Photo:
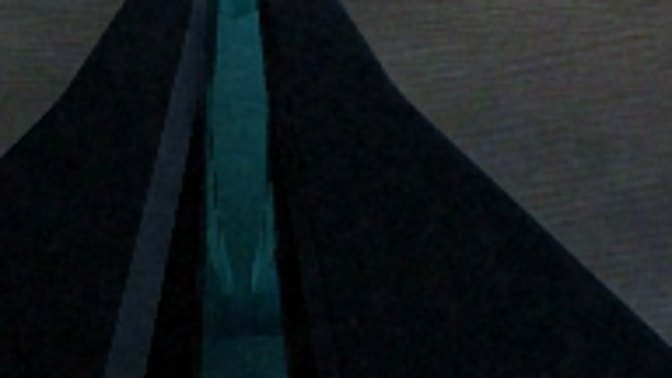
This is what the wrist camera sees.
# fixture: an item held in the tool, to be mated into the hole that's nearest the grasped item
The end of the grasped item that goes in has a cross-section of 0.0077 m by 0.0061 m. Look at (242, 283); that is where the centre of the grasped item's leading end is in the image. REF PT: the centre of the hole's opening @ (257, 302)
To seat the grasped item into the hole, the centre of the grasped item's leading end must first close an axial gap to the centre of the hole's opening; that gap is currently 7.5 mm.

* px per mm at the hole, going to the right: 8.7
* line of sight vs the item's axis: 35°
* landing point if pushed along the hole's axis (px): (242, 334)
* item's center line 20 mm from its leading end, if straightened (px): (241, 134)
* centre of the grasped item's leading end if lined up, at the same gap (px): (257, 251)
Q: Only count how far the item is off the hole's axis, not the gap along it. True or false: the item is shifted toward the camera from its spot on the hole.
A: True
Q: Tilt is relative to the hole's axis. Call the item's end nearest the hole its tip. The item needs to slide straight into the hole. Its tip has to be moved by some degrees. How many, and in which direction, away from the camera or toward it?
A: 7 degrees, toward the camera.
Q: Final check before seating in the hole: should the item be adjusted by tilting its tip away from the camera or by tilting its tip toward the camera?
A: It should be adjusted by tilting its tip 7° toward the camera.
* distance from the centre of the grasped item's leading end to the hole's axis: 4.5 mm
